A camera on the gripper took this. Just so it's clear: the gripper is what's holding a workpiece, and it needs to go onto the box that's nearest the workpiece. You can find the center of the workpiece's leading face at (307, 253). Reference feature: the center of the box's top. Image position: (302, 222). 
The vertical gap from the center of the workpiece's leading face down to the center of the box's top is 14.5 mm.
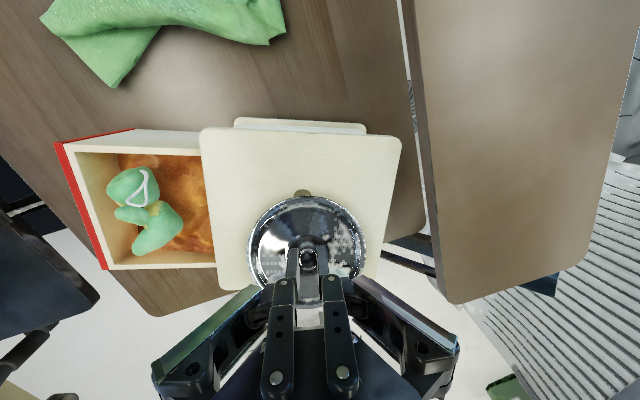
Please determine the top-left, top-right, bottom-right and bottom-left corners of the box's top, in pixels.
(195, 127), (404, 137), (374, 285), (219, 291)
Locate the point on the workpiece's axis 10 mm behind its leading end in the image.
(307, 258)
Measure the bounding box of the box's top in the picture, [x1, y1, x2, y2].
[195, 127, 404, 291]
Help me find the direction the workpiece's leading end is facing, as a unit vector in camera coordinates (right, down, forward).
[-0.09, -0.17, 0.98]
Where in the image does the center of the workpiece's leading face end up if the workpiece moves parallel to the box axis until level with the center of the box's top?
(306, 243)
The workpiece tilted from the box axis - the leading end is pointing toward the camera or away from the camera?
away
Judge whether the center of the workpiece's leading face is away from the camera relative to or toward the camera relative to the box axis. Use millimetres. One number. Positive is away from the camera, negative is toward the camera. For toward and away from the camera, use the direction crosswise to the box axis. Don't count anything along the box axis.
22.5
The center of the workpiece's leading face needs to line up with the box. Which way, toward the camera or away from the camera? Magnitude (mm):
toward, 22.5 mm
